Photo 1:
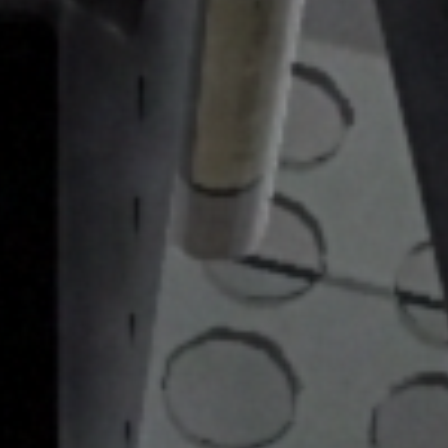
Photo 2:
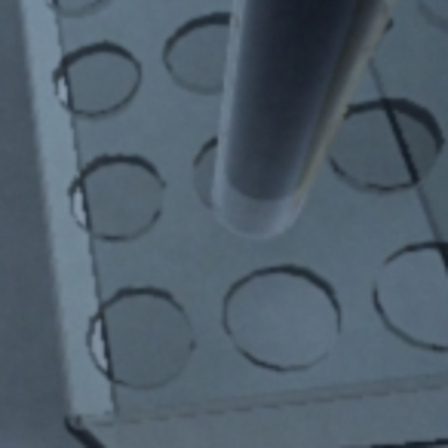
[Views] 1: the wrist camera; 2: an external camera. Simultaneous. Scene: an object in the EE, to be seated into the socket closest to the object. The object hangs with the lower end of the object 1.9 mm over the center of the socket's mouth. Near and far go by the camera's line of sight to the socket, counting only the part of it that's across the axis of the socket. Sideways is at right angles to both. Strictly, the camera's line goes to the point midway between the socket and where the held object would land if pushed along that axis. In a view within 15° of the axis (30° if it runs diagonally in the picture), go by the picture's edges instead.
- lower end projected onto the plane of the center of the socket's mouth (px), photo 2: (254, 207)
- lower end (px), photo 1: (213, 222)
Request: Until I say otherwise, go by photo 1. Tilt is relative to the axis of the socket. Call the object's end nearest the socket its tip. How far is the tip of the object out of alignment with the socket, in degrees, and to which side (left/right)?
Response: 6 degrees, right
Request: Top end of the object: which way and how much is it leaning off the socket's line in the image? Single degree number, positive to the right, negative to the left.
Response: -6°
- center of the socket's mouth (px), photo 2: (243, 170)
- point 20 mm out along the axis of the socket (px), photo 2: (248, 75)
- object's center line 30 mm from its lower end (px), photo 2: (289, 75)
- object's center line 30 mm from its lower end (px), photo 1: (235, 35)
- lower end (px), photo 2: (255, 200)
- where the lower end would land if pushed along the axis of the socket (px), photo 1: (209, 232)
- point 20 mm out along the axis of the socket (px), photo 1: (311, 130)
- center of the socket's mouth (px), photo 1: (263, 243)
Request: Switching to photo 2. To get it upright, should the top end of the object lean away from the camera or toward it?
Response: away
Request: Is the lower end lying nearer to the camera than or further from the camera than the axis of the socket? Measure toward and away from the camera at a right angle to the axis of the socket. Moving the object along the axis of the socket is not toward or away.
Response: nearer
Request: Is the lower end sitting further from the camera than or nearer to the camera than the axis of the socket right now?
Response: nearer
